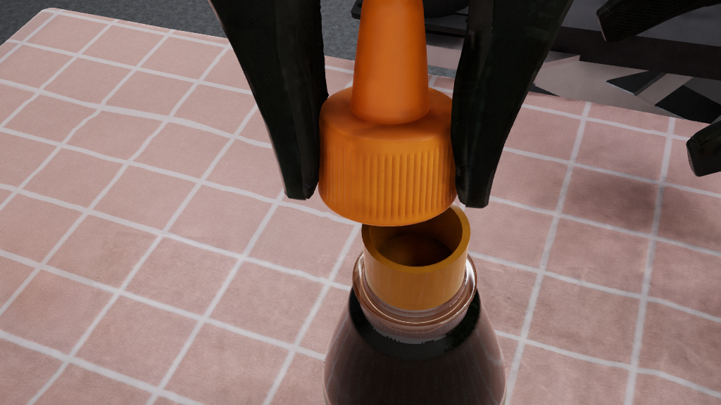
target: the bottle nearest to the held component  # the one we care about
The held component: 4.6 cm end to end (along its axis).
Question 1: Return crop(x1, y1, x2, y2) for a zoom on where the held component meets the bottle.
crop(210, 0, 610, 400)
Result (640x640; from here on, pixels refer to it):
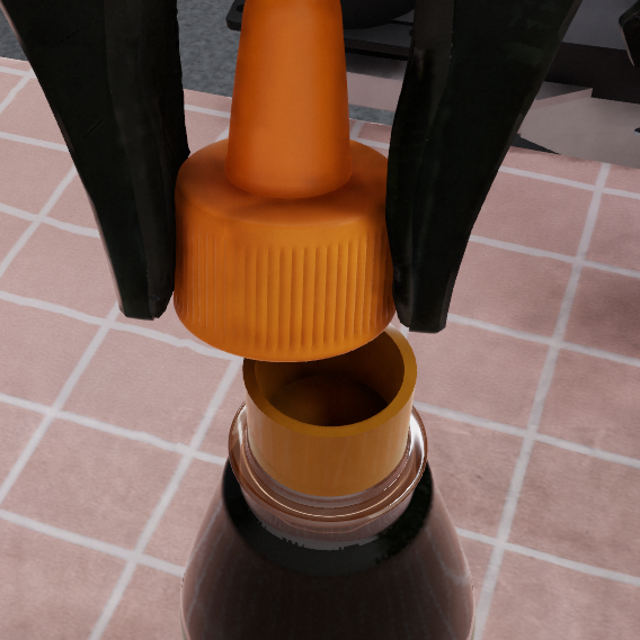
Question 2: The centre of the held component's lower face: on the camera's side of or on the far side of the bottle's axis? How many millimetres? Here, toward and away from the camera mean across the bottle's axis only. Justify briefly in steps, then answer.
Bottom at (284, 299), bottle at (329, 366)
Gap along the axis ≈ 10.9 mm
Pushed straight on, it lands at (286, 350)
Its miss has a component of 16.5 px away from the camera
Scale that way ≈ 5.19 px/mm
Offset = 16.5 / 5.19 = 3.2 mm
=> 3.2 mm to the far side
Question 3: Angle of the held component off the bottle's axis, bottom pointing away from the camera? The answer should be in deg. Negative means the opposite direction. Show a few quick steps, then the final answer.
If it were straight, the held component would be seen about 44° from end-on
It's seen about 58° from end-on
Its back end leans 58 - 44 = 14° away from the camera, so its bottom points towards the camera
=> -14
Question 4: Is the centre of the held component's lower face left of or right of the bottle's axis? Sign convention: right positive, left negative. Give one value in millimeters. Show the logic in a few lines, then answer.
Bottom at (284, 299), bottle at (329, 366)
Gap along the axis ≈ 10.9 mm
Pushed straight on, it lands at (286, 350)
Its miss has a component of 43.0 px left
Scale that way ≈ 6.84 px/mm
Offset = 43.0 / 6.84 = 6.3 mm
=> -6.3
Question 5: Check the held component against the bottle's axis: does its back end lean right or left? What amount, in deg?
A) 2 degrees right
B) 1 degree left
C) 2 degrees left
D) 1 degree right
A
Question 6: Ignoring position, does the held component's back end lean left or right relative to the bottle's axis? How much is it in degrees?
2 degrees right
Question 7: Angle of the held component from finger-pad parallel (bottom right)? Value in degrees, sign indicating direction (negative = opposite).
0
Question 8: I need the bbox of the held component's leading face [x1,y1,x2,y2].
[173, 244, 396, 364]
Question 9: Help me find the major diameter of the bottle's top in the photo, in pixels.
175
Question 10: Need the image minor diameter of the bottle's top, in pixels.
133
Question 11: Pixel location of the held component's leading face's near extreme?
(284, 364)
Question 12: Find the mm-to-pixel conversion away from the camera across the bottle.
5.3
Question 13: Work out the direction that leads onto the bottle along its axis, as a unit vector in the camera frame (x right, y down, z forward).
[0.05, 0.67, 0.74]
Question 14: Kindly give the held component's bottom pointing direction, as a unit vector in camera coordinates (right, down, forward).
[0.01, 0.83, 0.55]
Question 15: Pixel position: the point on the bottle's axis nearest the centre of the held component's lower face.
(330, 316)
